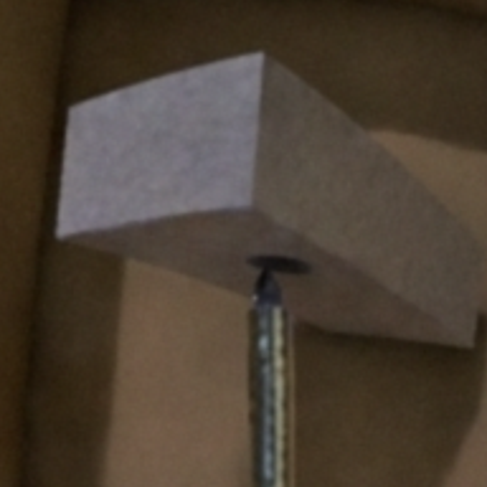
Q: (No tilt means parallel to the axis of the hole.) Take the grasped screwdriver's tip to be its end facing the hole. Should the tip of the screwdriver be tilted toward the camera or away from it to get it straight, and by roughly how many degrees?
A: Toward the camera, 10°
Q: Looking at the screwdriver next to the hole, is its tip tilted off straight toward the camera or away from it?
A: Its tip is tilted off away from the camera.
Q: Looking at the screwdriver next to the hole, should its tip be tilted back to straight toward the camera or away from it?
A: Its tip should be tilted back toward the camera.
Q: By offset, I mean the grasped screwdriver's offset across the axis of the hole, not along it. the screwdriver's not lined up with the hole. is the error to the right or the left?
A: to the left
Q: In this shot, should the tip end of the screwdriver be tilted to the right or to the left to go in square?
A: It should be tilted to the right.
